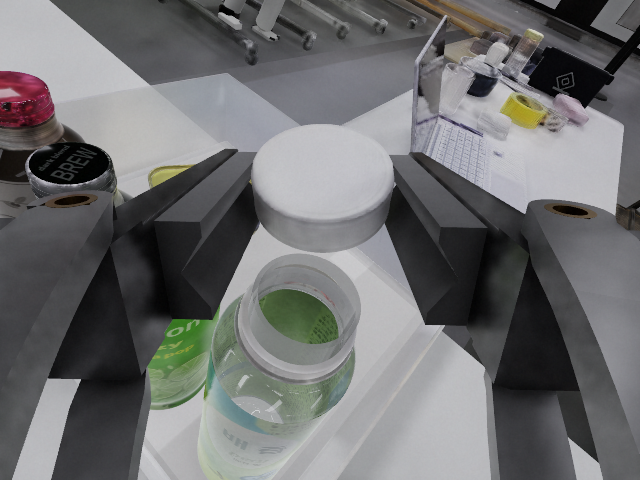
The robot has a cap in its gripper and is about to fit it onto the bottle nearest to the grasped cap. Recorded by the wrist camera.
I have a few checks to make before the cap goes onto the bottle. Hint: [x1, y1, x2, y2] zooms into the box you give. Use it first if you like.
[180, 140, 460, 420]
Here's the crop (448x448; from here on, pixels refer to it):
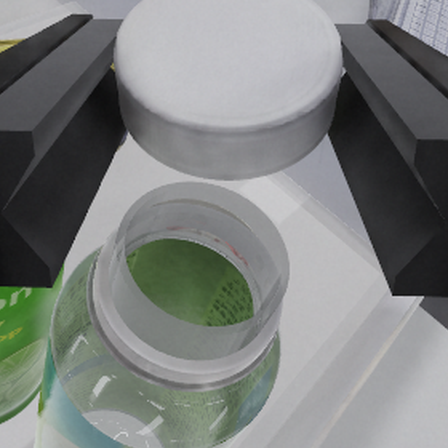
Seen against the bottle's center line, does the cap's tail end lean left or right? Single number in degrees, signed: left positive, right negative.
12
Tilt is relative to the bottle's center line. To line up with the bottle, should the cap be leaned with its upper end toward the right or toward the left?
Its upper end should be leaned toward the right.
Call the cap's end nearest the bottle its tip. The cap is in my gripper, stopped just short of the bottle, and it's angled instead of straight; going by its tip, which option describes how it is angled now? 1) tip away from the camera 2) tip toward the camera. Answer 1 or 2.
1
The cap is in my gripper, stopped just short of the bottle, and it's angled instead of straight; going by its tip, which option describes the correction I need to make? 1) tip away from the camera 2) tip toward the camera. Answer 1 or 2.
2
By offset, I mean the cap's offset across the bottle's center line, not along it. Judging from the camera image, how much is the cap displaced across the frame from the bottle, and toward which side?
7.4 mm toward the left
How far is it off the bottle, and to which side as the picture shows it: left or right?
7.4 mm to the left
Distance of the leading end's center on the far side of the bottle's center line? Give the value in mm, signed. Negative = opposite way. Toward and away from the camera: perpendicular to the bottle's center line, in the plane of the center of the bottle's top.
18.8
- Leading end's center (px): [227, 93]
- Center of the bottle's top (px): [205, 250]
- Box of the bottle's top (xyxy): [116, 181, 288, 334]
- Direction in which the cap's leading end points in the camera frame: [-0.01, 0.60, 0.80]
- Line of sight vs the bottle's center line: 36°
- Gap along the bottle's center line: 23.2 mm
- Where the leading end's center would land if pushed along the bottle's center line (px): [198, 171]
